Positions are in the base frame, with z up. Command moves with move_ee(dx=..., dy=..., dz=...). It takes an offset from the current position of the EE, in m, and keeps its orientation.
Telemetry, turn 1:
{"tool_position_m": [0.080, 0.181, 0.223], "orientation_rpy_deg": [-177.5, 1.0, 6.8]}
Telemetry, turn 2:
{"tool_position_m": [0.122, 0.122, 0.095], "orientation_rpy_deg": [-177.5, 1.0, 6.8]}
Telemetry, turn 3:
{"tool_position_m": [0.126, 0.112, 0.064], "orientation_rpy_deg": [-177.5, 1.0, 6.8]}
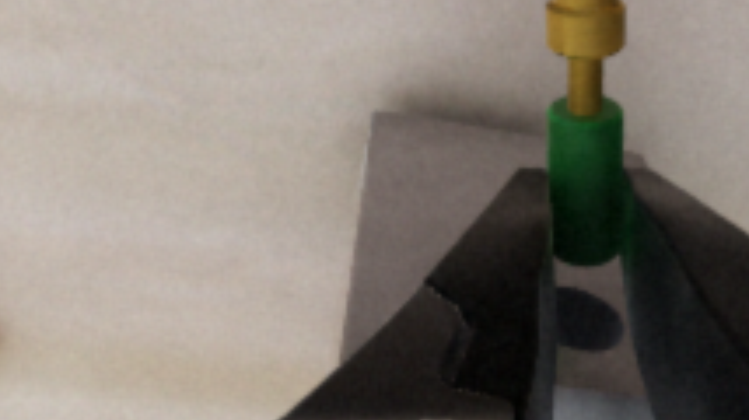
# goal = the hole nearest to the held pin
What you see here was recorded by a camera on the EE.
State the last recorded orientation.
[-177.5, 1.0, 6.8]
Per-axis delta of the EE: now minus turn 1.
[0.046, -0.069, -0.159]
